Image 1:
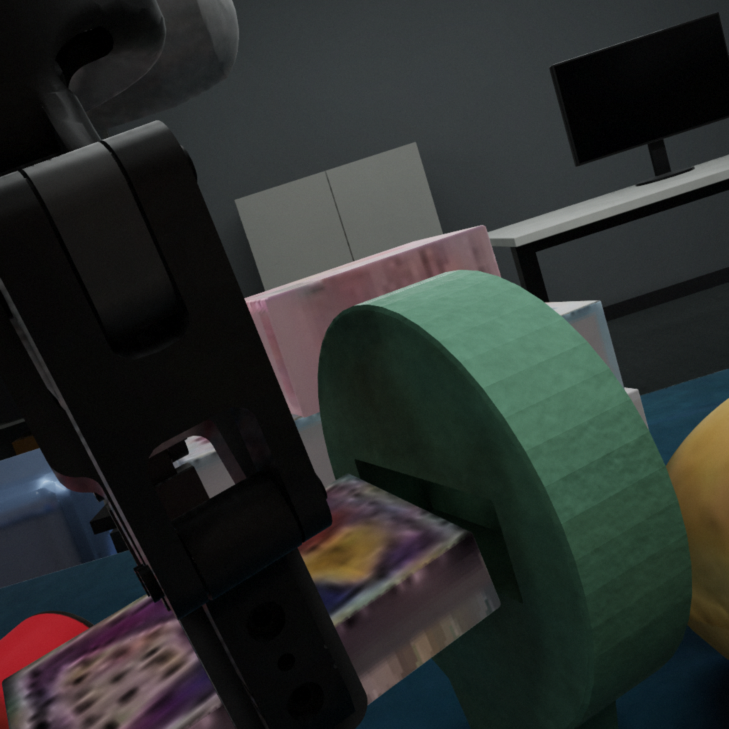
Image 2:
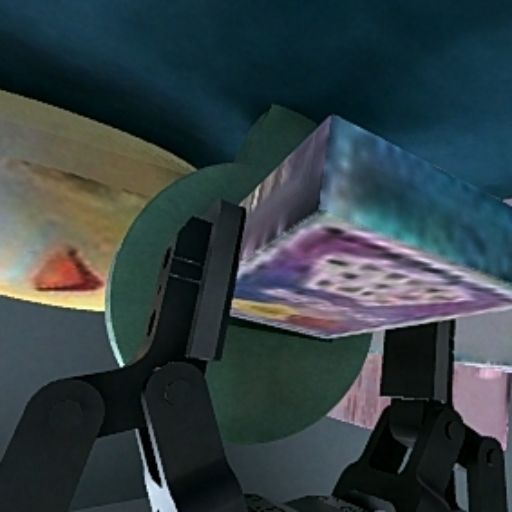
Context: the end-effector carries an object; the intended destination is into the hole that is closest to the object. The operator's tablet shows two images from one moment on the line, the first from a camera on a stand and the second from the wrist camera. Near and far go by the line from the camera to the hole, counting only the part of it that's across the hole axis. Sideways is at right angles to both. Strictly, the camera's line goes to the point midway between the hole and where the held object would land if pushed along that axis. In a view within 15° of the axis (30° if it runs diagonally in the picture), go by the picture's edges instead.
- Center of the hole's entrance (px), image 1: (426, 520)
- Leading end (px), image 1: (417, 527)
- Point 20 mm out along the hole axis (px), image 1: (355, 557)
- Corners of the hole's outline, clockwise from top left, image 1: (353, 458), (492, 500), (524, 604), (379, 535)
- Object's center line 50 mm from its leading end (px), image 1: (231, 650)
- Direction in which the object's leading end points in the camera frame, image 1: [0.82, -0.45, 0.37]
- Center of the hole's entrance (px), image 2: (265, 300)
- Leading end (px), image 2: (263, 300)
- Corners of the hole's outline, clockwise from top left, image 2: (184, 250), (340, 289), (332, 343), (171, 315)
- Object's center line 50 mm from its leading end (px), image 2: (336, 271)
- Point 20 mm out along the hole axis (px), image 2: (287, 297)
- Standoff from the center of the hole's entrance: 4.0 mm
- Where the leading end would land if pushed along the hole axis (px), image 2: (259, 300)
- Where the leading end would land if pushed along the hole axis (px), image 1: (430, 520)
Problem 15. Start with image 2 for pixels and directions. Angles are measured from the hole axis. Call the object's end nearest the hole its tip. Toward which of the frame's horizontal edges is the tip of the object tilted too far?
Toward the bottom edge
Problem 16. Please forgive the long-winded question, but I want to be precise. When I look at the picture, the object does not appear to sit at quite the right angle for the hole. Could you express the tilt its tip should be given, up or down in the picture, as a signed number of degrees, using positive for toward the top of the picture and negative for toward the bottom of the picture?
+6°
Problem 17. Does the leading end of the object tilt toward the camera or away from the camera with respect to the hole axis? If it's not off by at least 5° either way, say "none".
none
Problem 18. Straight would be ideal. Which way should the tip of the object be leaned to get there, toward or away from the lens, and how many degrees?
Away from the lens, 3°
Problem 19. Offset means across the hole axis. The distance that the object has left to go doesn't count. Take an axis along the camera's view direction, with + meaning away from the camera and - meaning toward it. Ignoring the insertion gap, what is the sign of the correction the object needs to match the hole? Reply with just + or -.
+
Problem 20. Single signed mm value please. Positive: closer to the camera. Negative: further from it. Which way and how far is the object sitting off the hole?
2.6
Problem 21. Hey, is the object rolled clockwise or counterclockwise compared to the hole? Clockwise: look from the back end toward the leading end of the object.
Clockwise
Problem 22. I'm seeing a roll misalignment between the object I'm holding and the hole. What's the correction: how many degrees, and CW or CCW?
3° CCW
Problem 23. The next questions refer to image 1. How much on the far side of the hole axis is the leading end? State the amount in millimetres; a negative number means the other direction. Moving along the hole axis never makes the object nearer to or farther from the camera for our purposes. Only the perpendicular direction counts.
-2.5
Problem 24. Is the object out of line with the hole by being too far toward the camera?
Yes
